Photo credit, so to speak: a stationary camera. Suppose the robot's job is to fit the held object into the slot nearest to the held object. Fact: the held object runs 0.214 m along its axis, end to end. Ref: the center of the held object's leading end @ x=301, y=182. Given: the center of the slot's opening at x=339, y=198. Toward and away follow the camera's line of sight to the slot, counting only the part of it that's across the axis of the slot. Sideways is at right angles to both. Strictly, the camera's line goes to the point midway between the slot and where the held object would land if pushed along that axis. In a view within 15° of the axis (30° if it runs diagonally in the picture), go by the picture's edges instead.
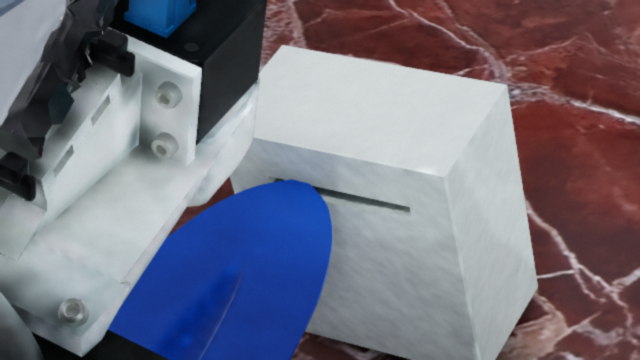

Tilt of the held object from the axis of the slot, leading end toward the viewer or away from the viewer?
toward

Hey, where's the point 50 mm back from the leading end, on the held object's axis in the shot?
x=209, y=309

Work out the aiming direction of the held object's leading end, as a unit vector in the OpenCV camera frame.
[0.49, -0.68, 0.55]

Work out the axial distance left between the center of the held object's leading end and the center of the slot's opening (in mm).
1.6 mm

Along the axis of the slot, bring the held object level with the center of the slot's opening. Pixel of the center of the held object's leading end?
x=303, y=179
